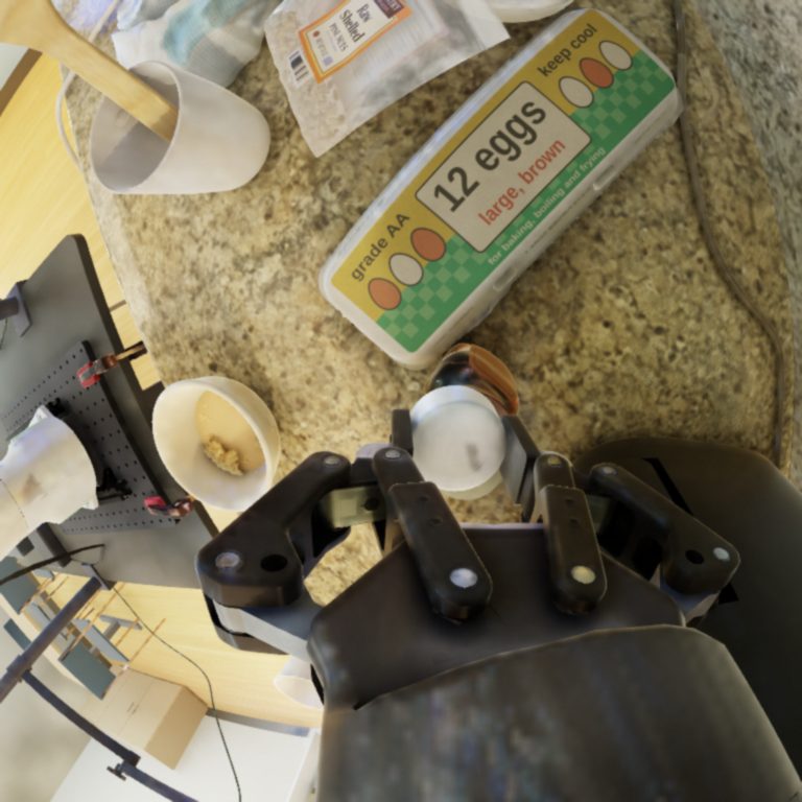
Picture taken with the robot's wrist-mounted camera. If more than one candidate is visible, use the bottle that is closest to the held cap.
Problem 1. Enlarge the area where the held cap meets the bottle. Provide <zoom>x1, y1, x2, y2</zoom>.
<zoom>270, 240, 580, 550</zoom>
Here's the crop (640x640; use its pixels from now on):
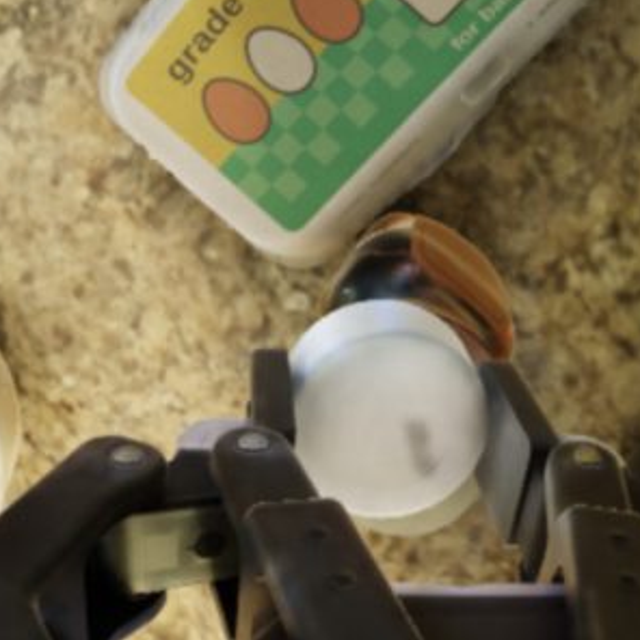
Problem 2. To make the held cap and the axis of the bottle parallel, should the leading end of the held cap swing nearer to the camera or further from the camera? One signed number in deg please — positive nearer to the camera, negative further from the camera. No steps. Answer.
7
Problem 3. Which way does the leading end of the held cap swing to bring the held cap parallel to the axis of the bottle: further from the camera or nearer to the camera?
Nearer
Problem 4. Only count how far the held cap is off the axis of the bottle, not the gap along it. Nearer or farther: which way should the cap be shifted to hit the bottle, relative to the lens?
Farther
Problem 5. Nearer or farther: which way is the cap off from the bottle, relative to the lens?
Nearer
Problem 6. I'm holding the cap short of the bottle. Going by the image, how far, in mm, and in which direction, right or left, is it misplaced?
8 mm, left
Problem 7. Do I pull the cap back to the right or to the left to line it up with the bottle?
right
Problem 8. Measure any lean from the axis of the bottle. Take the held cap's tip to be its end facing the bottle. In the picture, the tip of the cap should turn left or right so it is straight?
right
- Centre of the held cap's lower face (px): (378, 393)
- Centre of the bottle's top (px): (402, 474)
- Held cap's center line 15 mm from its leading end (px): (387, 421)
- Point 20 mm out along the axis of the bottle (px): (396, 525)
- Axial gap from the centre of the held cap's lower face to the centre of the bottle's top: 6 mm
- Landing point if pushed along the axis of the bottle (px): (380, 380)
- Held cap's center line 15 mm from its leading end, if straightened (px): (372, 428)
